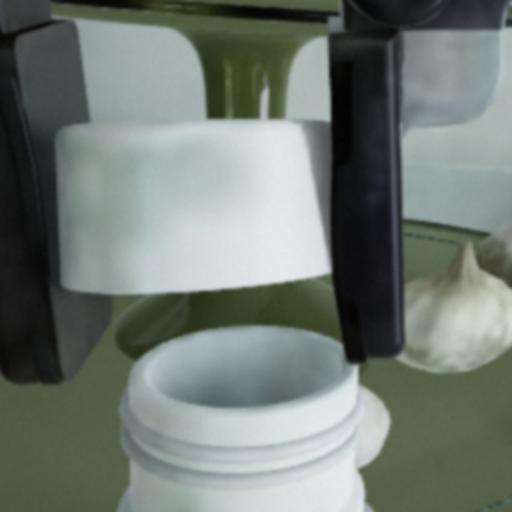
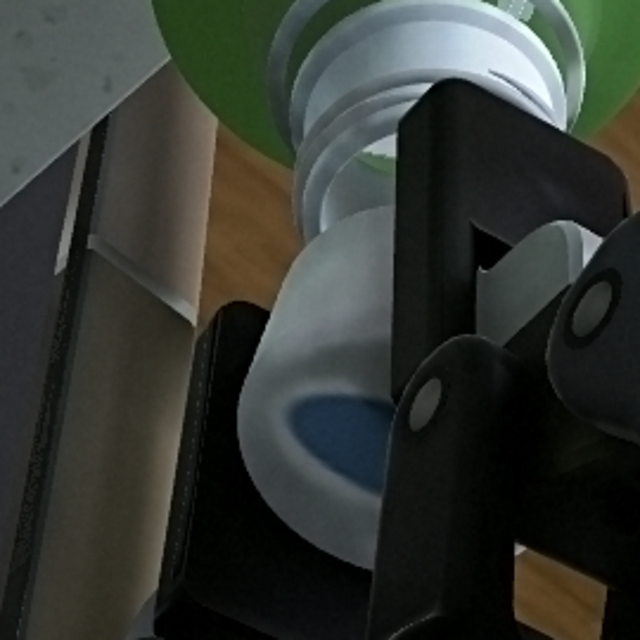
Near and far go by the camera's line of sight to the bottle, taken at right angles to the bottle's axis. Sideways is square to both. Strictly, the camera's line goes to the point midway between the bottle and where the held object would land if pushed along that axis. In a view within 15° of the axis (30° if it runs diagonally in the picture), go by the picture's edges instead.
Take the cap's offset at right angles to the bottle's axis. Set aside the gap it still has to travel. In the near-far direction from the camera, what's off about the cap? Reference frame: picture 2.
It's too far from the camera.

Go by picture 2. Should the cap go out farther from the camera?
No

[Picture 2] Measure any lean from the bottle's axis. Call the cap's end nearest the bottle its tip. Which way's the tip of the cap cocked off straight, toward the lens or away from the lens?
Away

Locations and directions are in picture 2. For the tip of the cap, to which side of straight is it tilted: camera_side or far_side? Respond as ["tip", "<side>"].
["tip", "far_side"]

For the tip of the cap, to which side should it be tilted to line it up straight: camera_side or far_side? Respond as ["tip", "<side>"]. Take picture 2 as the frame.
["tip", "camera_side"]

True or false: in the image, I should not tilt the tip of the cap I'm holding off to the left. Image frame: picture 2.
False

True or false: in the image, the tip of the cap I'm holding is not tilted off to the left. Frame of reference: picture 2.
True

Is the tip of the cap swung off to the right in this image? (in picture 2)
Yes.

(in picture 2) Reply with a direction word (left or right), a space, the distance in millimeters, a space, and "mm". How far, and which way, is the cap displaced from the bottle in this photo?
left 0.7 mm

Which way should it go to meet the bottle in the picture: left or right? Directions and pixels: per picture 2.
Right
